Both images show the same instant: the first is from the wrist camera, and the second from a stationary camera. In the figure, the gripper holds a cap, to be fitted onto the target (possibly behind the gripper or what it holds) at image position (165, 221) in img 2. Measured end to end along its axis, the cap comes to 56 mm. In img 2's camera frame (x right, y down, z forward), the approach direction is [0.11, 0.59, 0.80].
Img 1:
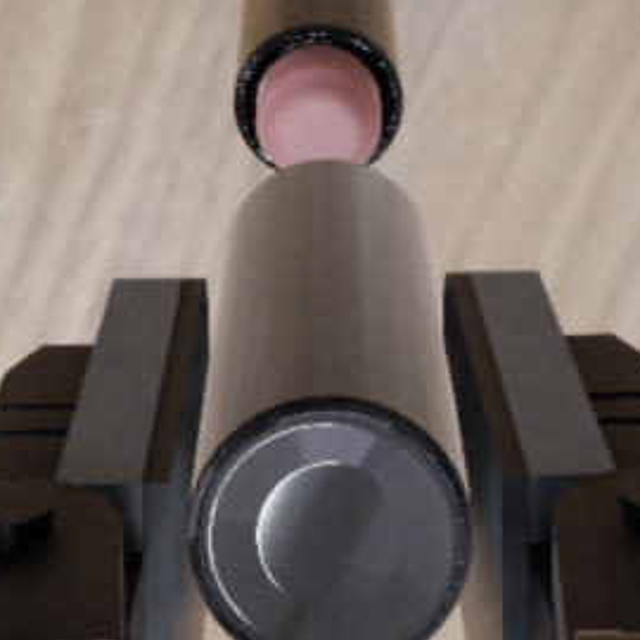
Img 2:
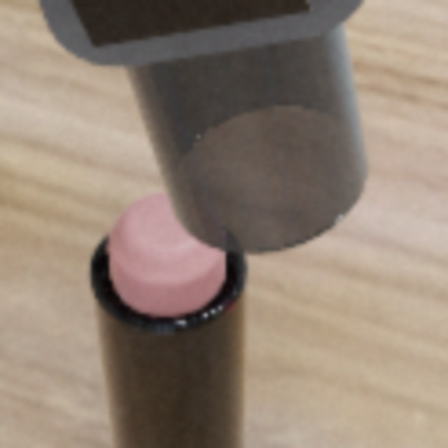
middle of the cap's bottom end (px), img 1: [328, 261]
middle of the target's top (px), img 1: [318, 137]
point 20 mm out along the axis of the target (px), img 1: [319, 243]
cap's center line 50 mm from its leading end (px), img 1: [330, 499]
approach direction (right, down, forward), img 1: [0.02, -0.27, 0.96]
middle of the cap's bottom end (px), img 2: [267, 176]
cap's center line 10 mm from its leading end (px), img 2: [247, 100]
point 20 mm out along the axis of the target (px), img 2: [155, 64]
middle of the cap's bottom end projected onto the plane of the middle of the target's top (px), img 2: [266, 213]
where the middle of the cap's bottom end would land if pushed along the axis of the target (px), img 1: [327, 234]

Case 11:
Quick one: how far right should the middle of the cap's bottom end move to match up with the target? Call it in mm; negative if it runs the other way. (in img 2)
-10

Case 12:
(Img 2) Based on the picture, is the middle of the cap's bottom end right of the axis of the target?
yes

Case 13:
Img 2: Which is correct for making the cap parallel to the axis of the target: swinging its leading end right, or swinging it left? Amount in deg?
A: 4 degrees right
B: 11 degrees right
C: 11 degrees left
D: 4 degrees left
C

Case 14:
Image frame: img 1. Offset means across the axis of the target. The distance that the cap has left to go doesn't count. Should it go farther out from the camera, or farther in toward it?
Farther in toward the camera, 10 mm.

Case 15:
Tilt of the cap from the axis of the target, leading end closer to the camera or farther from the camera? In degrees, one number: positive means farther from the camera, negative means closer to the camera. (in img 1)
+11

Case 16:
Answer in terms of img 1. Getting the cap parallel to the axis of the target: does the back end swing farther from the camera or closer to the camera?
farther
